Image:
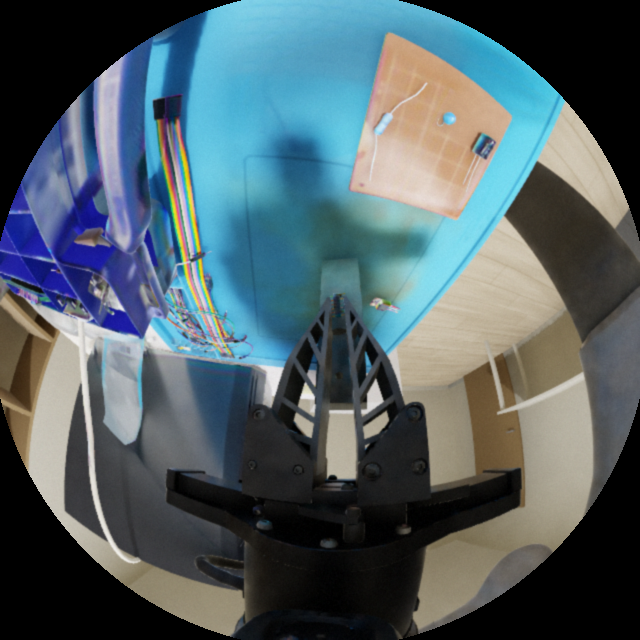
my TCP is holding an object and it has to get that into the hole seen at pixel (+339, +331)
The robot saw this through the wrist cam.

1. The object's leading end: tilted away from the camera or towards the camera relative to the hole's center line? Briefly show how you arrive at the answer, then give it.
If it were straight, the object would be seen about 34° from end-on
It's seen about 42° from end-on
Its rear end leans 42 - 34 = 8° away from the camera, so its leading end points towards the camera
=> towards

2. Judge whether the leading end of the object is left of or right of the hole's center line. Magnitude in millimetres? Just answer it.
1.6 mm right

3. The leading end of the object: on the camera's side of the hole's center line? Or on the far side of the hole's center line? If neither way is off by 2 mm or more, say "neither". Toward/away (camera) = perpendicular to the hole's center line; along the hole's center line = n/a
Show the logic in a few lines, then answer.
Leading end at [339, 316], hole at [339, 331]
Gap along the axis ≈ 0.8 mm
Pushed straight in, it lands at [339, 317]
Its miss has a component of 13.9 px away from the camera
Scale that way ≈ 1.55 px/mm
Offset = 13.9 / 1.55 = 9.0 mm
=> far side

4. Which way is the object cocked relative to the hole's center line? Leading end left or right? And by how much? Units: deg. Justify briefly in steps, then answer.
Leading end at [339, 316]
10 mm back along its center line: [338, 303]
If it were straight, that would be at [337, 306]
The difference has a component of 1.6 px right
At about 1.92 px/mm, that's 1.6 / 1.92 = 0.8 mm
Its rear end leans asin(0.8 / 10) = 5° that way, so its leading end points left
=> 5° left

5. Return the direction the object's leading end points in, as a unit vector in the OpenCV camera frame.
[0.11, 0.65, 0.75]
